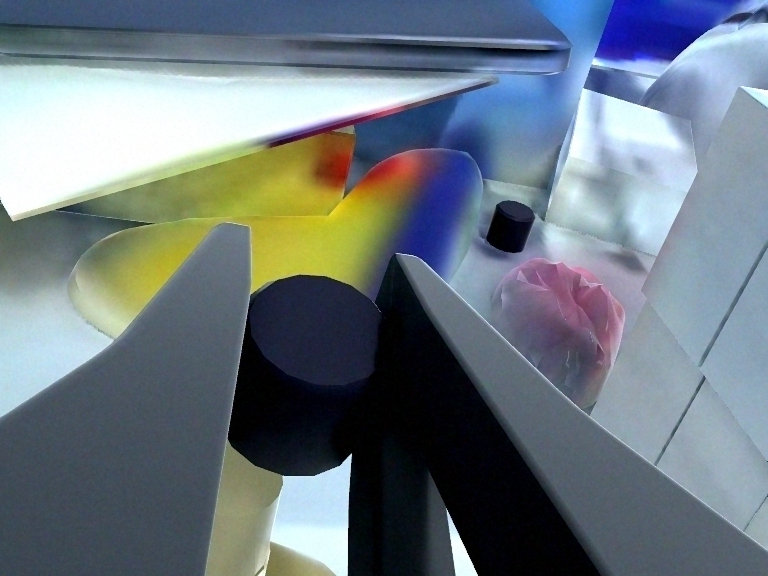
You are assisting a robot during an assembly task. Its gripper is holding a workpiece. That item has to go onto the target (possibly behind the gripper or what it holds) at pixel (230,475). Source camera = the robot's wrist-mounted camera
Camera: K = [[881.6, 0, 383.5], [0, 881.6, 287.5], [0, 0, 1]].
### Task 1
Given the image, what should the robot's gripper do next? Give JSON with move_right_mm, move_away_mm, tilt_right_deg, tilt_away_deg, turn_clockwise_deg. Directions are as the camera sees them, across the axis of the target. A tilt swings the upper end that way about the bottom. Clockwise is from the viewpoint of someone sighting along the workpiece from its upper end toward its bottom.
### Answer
{"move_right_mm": -4.9, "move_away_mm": 0.6, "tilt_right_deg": -4, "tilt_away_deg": 13, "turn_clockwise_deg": 0}

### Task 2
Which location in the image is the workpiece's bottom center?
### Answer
(290, 414)

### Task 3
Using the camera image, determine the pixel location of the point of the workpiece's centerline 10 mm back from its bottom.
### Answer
(311, 354)

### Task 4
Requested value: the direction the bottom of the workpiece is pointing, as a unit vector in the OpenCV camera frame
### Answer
[-0.27, 0.67, 0.69]

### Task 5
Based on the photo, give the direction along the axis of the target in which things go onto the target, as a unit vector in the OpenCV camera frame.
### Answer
[-0.22, 0.82, 0.53]

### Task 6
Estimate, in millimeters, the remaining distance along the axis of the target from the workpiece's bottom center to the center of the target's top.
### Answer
11 mm

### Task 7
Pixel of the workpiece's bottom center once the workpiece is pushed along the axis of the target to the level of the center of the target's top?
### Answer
(274, 487)

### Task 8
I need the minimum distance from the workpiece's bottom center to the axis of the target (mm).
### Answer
5 mm
